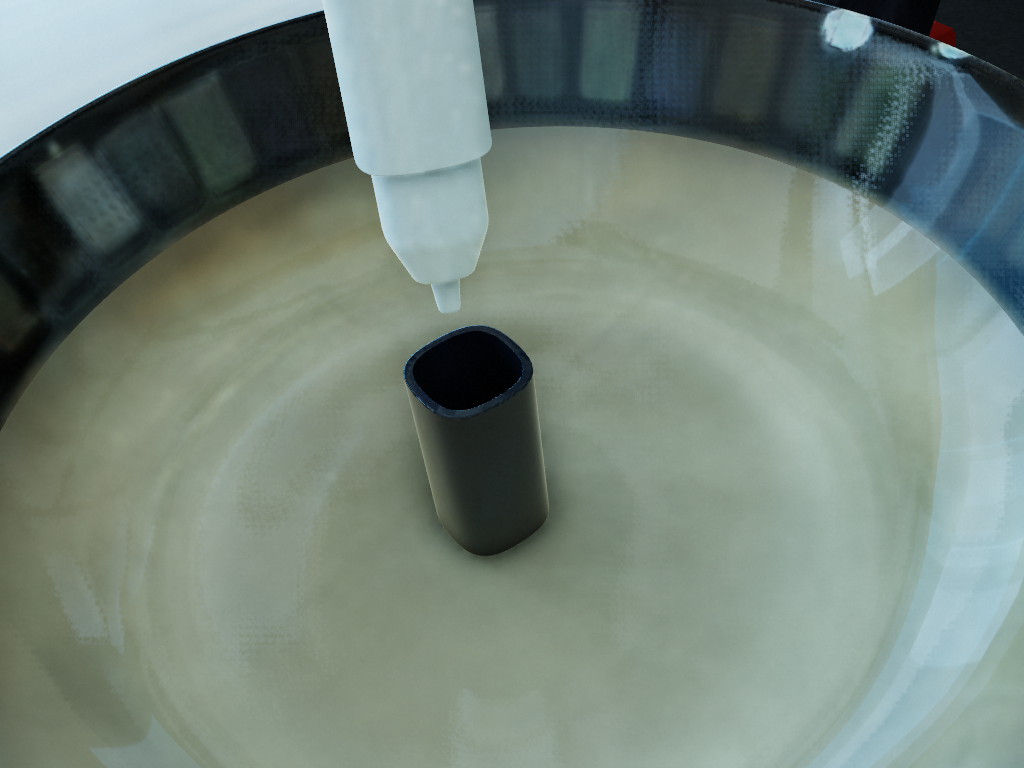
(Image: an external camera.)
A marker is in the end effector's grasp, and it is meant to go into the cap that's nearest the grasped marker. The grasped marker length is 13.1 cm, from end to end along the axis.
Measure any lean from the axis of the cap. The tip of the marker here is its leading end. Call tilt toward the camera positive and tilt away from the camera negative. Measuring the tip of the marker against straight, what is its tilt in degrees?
+12°

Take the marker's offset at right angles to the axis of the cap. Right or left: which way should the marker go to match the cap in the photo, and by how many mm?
Right, 1.1 mm

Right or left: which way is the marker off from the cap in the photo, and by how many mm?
Left, 1.1 mm

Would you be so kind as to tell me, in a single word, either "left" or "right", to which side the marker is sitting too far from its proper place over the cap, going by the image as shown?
left

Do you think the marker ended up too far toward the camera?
No

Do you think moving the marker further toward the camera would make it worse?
No

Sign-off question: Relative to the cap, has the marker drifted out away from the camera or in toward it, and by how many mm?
Out away from the camera, 4.1 mm
